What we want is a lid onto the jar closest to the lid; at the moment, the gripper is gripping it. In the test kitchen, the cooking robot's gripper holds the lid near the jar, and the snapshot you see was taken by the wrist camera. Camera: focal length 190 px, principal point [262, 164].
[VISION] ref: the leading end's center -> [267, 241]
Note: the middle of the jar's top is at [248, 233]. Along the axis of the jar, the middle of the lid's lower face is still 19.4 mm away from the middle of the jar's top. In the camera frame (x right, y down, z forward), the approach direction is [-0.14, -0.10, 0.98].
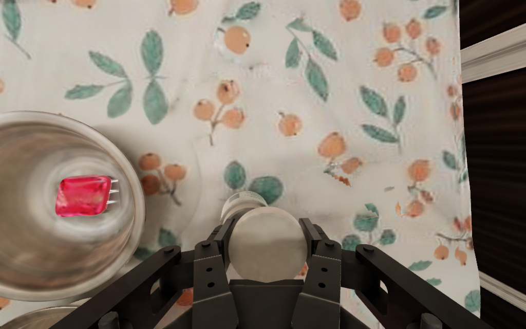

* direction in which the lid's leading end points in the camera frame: [0.03, -0.12, 0.99]
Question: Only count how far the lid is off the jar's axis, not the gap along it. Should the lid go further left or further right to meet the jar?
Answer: left
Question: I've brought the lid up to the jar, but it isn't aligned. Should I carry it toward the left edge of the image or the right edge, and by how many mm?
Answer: The left edge, 12.3 mm
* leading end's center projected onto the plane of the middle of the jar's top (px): [263, 229]
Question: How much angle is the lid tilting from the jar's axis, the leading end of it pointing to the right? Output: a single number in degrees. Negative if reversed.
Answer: 10
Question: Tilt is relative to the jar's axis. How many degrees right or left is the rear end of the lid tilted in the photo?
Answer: 10° left.
